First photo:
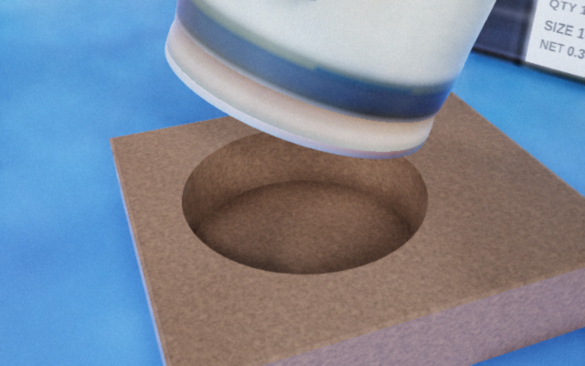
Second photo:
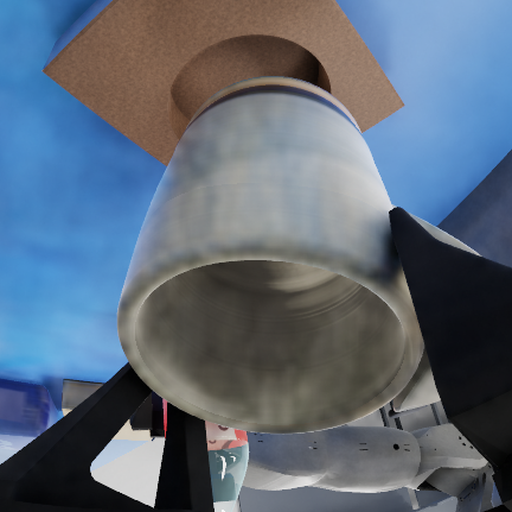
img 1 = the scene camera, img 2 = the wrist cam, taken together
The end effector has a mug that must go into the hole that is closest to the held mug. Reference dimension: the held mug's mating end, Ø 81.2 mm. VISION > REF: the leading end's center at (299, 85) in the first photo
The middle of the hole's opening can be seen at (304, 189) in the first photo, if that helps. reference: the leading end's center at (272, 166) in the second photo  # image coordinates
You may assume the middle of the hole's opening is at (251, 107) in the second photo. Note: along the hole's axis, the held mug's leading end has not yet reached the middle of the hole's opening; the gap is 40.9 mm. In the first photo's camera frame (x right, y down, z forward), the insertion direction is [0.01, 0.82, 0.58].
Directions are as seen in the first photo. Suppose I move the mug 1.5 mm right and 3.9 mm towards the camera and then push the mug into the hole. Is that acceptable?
Not yet. That move goes the wrong way. Swing the mug's rear end 20° left and 6° towards the camera, pivoting on its leading end. Shift the mug 1.5 mm right and 3.9 mm away from the camera. Then slide it straight in.
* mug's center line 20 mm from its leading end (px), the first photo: (323, 21)
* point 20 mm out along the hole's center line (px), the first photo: (304, 138)
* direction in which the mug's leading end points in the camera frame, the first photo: [-0.32, 0.82, 0.47]
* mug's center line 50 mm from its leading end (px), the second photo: (270, 237)
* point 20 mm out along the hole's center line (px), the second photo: (256, 134)
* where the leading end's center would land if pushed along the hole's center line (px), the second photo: (259, 107)
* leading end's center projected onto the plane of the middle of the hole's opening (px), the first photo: (300, 196)
